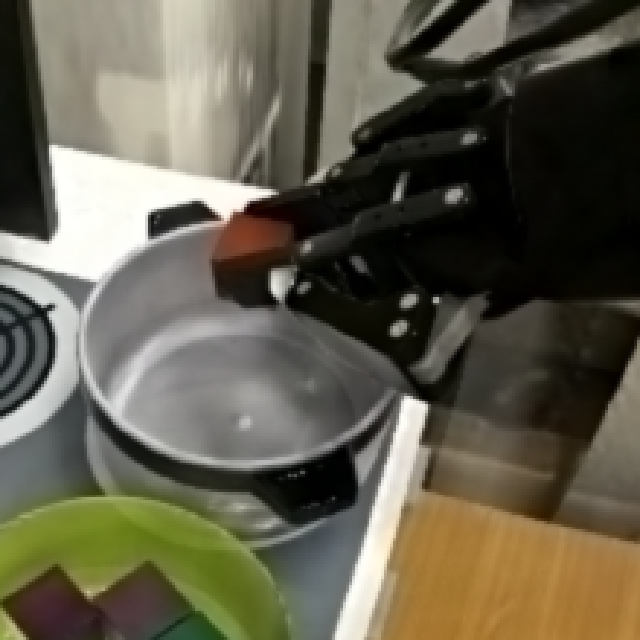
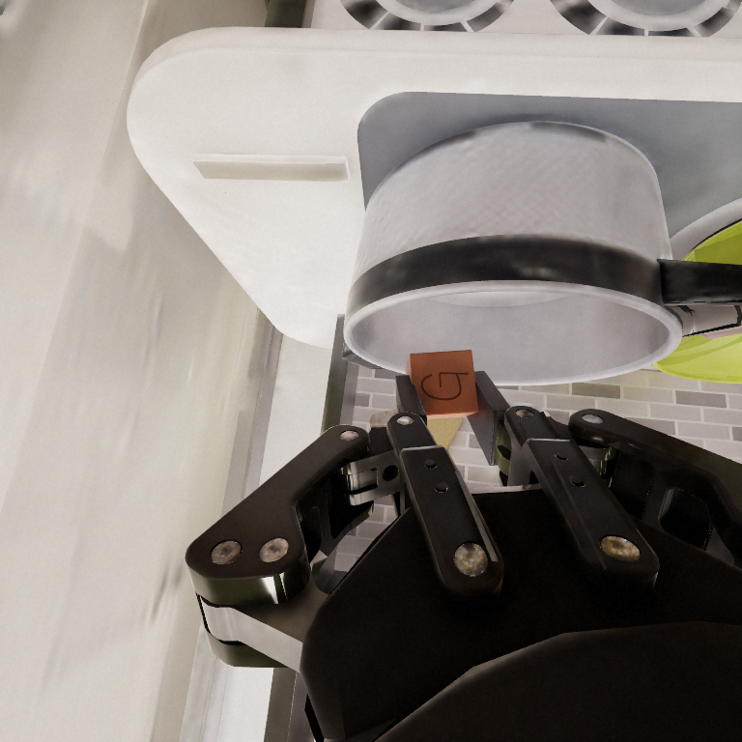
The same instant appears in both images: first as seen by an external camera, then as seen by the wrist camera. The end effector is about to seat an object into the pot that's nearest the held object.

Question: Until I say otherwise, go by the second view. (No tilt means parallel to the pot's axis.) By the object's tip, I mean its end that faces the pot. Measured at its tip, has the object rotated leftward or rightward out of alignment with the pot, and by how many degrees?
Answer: Leftward, 9°
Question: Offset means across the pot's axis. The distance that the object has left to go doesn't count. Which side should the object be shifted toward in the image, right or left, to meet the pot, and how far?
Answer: Right, 23.0 mm
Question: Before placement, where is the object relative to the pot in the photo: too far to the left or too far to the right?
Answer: It's too far to the left.
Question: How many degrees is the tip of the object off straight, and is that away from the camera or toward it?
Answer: 4°, toward the camera
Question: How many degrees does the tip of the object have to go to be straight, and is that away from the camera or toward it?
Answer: 4°, away from the camera
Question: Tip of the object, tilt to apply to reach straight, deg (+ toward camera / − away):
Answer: -4°
